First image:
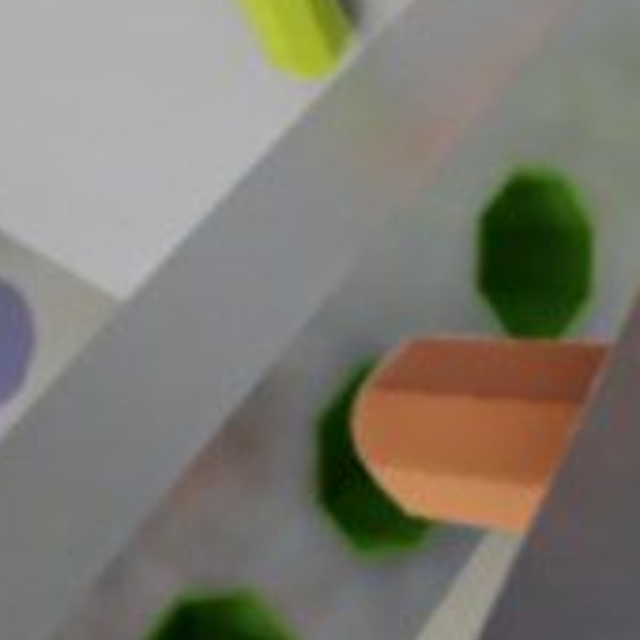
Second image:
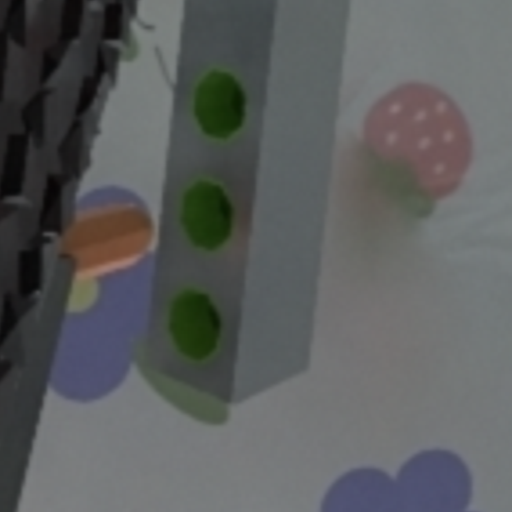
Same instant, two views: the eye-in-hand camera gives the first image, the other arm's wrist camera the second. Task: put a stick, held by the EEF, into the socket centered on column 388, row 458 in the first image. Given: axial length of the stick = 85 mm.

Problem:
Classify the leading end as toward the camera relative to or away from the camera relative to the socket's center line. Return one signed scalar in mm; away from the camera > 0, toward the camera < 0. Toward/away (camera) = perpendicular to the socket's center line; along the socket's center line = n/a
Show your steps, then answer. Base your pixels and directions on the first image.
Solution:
The first image: leading end at (392, 420), socket at (388, 458)
The second image: leading end at (141, 229), socket at (206, 214)
Let g be the gap along the axis, d the offset away from the first image's camera, and s the offset downward in the first image
s ≈ -4.1 mm
In the first image it looks -0.1 mm out along the axis: 0.68 g + 0.73 d + 0.01 s = -0.1
In the second image it looks 19.5 mm out along the axis: 0.7 g - 0.7 d - 0.16 s = 19.5
Solving: g = 13.9 mm, d = -13.0 mm
=> -13.0
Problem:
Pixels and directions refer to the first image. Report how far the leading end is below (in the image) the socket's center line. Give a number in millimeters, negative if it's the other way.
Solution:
-4.1
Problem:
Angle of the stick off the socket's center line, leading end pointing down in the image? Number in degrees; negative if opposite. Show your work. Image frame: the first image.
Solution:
Leading end at (392, 420)
20 mm back along its center line: (542, 435)
If it were straight, that would be at (542, 436)
The difference has a component of 1.1 px up in the image
At about 10.99 px/mm, that's 1.1 / 10.99 = 0.1 mm
Its tail end leans asin(0.1 / 20) = 0° that way
=> 0
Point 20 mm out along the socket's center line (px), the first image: (521, 476)
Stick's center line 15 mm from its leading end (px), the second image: (103, 239)
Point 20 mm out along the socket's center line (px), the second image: (159, 227)
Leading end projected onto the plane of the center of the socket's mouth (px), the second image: (174, 220)
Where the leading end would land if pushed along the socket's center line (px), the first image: (303, 409)
